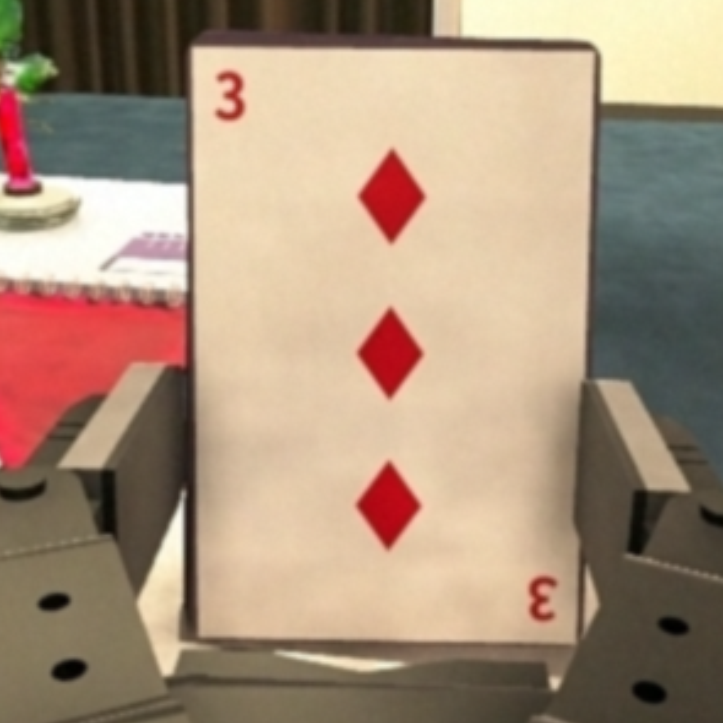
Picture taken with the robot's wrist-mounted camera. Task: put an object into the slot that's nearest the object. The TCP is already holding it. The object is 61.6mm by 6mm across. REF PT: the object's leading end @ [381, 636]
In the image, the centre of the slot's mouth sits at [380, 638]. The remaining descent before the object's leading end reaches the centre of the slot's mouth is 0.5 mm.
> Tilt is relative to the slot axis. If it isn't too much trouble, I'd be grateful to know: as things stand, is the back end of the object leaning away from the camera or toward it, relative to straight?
Away
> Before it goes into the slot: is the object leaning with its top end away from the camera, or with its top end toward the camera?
away
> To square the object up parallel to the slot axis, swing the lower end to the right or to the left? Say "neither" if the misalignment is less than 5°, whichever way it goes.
neither
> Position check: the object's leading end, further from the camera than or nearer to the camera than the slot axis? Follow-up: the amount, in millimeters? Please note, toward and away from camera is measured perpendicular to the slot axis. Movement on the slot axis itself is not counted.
Nearer, 0.3 mm
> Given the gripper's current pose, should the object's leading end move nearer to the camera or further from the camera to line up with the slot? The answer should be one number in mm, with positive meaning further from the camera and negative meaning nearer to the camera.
+0.3
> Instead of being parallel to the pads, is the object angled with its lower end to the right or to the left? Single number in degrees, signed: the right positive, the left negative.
+1
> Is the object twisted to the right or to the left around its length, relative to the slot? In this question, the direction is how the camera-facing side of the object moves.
Right
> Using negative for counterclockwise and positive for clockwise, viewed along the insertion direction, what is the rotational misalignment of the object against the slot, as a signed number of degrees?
-5°
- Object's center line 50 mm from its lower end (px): [389, 316]
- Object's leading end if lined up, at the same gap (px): [380, 635]
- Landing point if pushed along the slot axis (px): [381, 639]
